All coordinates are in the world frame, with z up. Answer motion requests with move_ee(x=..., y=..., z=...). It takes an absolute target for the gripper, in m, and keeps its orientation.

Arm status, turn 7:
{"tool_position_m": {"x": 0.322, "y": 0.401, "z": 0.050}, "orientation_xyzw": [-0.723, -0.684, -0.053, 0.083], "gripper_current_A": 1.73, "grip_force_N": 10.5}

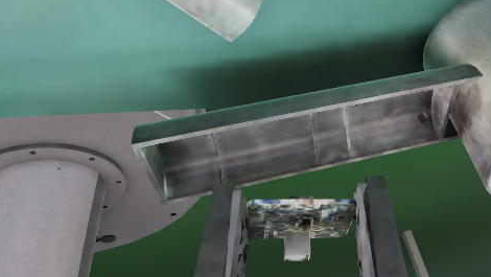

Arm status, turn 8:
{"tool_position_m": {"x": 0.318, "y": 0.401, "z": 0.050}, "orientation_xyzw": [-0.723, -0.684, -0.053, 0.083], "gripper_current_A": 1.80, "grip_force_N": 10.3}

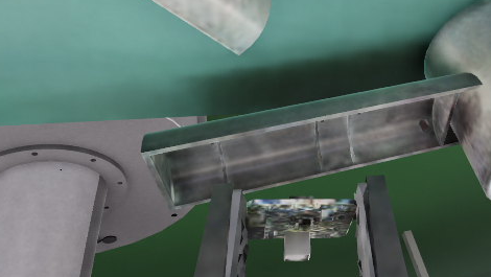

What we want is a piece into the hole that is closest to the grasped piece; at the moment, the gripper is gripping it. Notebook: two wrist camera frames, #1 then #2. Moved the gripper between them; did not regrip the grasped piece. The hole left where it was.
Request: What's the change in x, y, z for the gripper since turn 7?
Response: {"x": -0.004, "y": 0.000, "z": 0.000}

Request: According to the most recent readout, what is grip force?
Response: 10.3 N

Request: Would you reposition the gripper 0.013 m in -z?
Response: move_ee(x=0.318, y=0.401, z=0.037)
